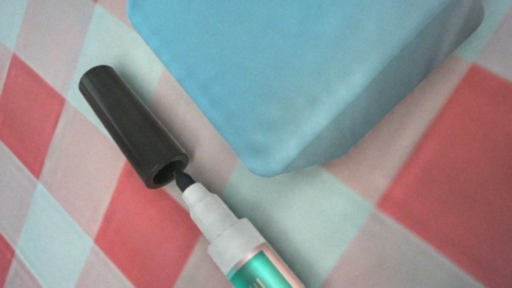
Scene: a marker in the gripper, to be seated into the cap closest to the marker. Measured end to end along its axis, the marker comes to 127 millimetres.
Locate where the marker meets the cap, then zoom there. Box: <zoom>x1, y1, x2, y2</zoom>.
<zoom>130, 110, 240, 220</zoom>
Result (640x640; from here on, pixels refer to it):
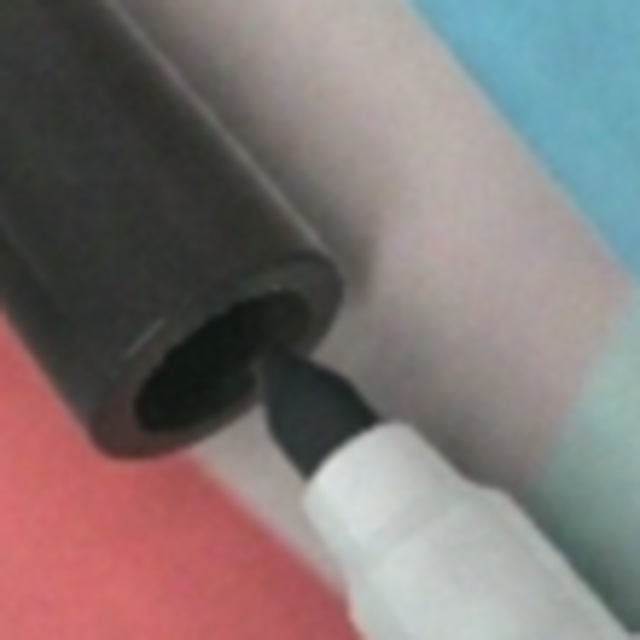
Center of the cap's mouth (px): (223,362)
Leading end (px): (264,352)
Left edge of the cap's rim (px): (139,426)
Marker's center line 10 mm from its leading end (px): (374,488)
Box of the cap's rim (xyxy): [135, 291, 307, 431]
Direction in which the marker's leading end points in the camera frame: [-0.64, -0.69, 0.34]
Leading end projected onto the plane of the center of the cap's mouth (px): (250,334)
